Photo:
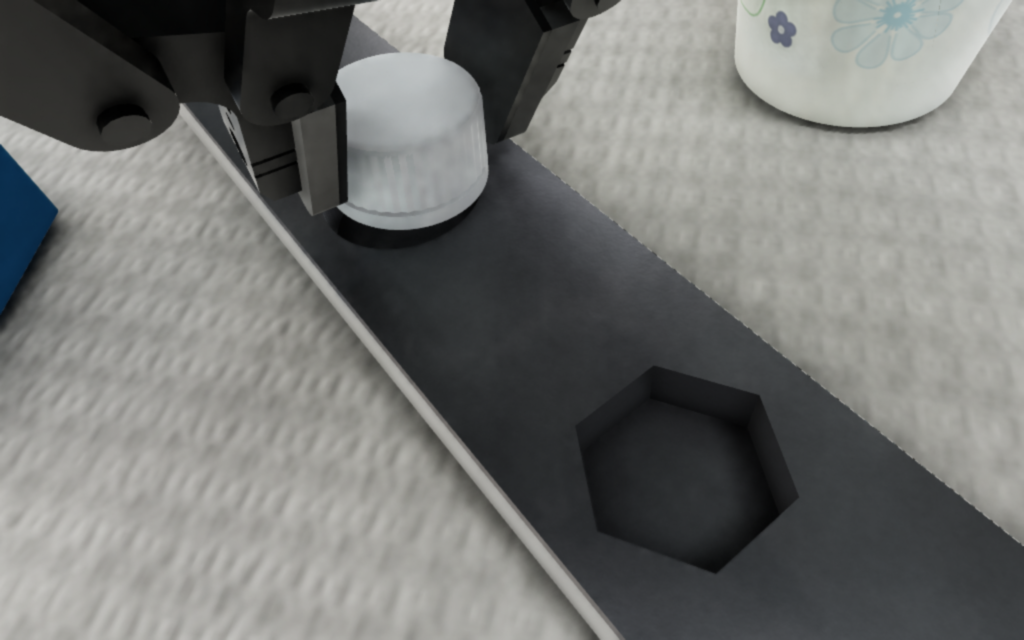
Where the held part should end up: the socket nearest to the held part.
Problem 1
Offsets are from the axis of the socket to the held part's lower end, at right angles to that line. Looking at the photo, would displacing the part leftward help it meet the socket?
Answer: Yes

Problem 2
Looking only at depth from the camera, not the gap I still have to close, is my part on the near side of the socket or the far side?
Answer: It's on the far side.

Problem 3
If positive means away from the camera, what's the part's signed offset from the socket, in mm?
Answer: +1.2 mm

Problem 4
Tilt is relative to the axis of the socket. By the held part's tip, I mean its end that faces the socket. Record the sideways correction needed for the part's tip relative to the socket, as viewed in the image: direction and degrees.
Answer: Right, 5°

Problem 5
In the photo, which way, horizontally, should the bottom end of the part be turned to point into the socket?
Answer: Right
